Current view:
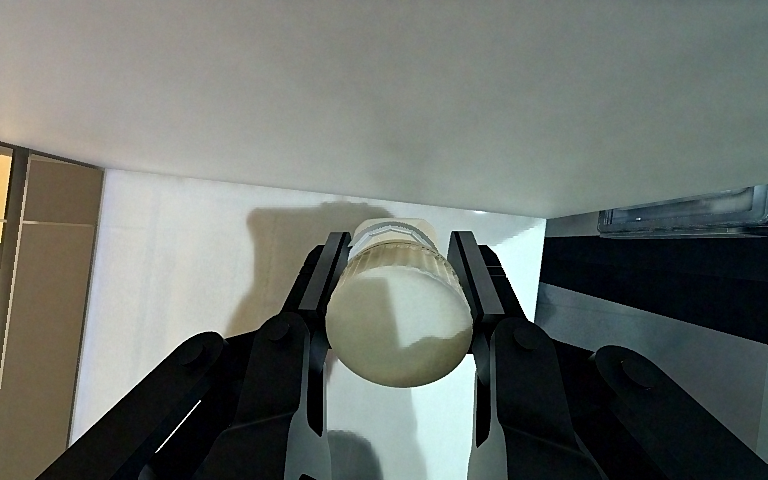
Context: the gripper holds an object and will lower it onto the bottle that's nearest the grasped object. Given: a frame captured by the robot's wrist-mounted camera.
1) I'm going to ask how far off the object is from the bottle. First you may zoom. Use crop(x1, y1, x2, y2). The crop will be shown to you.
crop(320, 170, 530, 380)
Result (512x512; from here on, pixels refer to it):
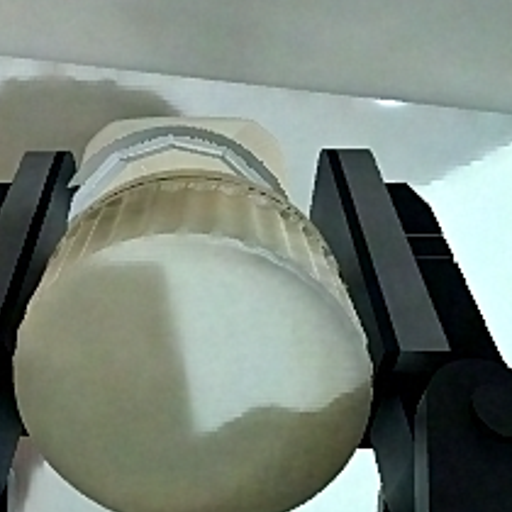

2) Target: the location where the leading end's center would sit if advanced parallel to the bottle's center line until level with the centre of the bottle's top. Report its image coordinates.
(192, 295)

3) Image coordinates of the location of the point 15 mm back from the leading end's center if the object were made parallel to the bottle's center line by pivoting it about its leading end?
(192, 336)

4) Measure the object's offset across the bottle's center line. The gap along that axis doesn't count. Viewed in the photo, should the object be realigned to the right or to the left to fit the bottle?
Left

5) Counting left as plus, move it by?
3 mm

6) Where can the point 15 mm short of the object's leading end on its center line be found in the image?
(189, 375)

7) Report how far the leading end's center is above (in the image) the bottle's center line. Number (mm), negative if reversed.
-7

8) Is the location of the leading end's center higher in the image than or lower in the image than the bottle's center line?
lower

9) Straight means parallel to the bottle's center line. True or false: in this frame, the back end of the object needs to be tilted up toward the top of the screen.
True

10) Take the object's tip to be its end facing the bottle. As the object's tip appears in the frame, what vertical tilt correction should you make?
Tip tilted down

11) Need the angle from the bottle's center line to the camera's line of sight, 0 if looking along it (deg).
8 degrees

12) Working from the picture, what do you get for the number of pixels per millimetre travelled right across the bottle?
6.5

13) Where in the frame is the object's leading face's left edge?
(49, 302)

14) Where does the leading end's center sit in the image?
(192, 306)

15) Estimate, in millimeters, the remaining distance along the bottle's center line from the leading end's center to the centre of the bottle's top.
Can't tell exactly from nearly end-on: roughly 3 to 14 mm. A side view would settle it.

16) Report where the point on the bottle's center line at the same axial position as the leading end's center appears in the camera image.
(172, 256)

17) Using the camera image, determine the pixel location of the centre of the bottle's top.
(174, 249)

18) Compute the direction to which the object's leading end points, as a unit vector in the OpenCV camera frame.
[0.09, -0.30, 0.95]

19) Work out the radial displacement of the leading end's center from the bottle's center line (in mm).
8 mm
